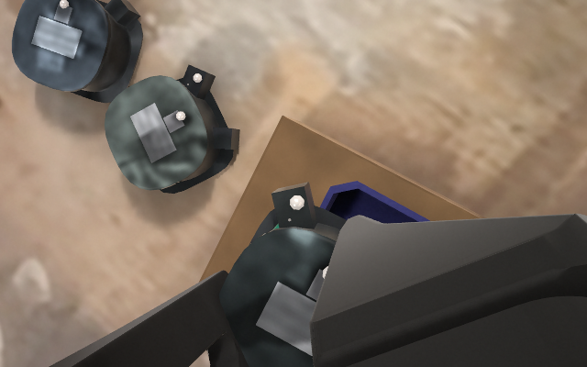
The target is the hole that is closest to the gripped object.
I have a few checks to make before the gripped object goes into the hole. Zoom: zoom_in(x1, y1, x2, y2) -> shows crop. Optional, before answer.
zoom_in(220, 37, 550, 367)
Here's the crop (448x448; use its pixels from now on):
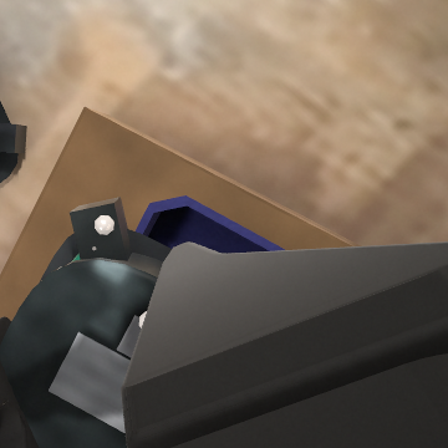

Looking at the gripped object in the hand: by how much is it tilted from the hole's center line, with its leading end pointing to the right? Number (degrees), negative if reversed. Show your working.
Leading end at (137, 334)
20 mm back along its center line: (123, 376)
If it were straight, that would be at (113, 367)
The difference has a component of 9.5 px to the right
At about 7.18 px/mm, that's 9.5 / 7.18 = 1.3 mm
Its tail end leans asin(1.3 / 20) = 4° that way, so its leading end points to the left
Answer: -4

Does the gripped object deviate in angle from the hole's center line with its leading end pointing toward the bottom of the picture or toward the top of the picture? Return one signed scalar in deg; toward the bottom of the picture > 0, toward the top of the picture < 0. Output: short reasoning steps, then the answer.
Leading end at (137, 334)
20 mm back along its center line: (123, 376)
If it were straight, that would be at (113, 367)
The difference has a component of 9.3 px toward the bottom of the picture
At about 7.21 px/mm, that's 9.3 / 7.21 = 1.3 mm
Its tail end leans asin(1.3 / 20) = 4° that way, so its leading end points toward the top of the picture
Answer: -4

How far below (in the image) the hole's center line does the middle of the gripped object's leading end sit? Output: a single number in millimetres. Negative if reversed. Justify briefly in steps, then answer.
Leading end at (137, 334), hole at (199, 316)
Gap along the axis ≈ 36.6 mm
Pushed straight in, it lands at (165, 296)
Its miss has a component of 18.7 px toward the top of the picture
Scale that way ≈ 4.71 px/mm
Offset = 18.7 / 4.71 = 4.0 mm
Answer: -4.0

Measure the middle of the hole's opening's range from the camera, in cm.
15.9 cm

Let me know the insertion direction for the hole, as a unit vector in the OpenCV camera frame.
[0.21, -0.04, 0.98]

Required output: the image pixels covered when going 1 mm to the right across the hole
4.8

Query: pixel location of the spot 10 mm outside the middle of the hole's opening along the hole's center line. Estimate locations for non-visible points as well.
(194, 326)
